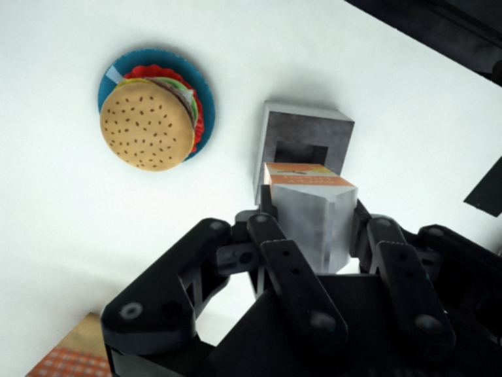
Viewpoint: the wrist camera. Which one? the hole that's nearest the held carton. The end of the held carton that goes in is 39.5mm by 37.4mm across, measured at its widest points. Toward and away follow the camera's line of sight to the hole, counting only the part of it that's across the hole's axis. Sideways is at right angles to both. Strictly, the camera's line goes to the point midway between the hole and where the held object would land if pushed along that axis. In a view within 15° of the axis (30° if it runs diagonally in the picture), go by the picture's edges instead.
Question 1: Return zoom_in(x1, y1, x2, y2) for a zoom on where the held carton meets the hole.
zoom_in(150, 87, 440, 377)
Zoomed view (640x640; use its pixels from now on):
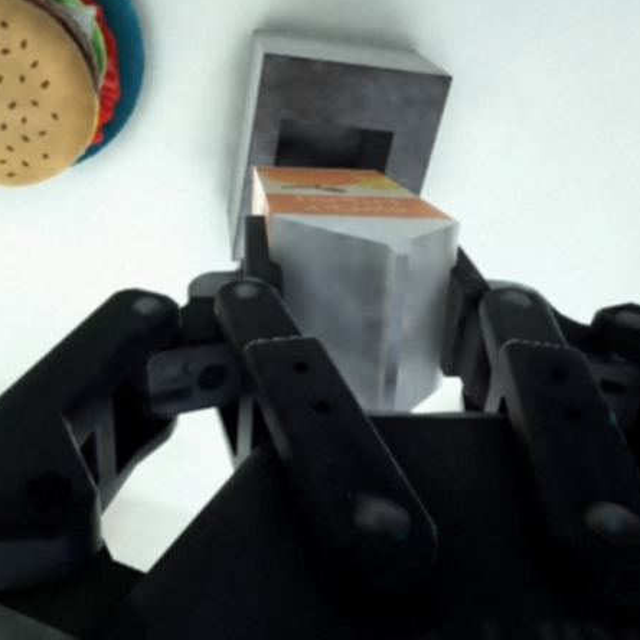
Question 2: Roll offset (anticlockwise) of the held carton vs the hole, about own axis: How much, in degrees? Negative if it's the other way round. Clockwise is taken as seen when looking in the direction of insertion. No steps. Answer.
+5
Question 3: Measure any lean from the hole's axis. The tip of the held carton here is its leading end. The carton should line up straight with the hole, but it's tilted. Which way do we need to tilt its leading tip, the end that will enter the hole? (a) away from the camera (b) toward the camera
b
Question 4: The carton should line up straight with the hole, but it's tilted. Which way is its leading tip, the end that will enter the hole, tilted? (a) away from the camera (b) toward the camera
a
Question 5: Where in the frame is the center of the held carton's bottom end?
[312, 224]
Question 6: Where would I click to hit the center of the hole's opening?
[327, 176]
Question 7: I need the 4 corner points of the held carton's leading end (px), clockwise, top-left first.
[254, 166], [377, 170], [367, 281], [249, 277]
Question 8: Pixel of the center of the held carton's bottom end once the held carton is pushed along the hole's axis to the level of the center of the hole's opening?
[298, 186]
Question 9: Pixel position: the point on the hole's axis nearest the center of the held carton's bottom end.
[345, 214]
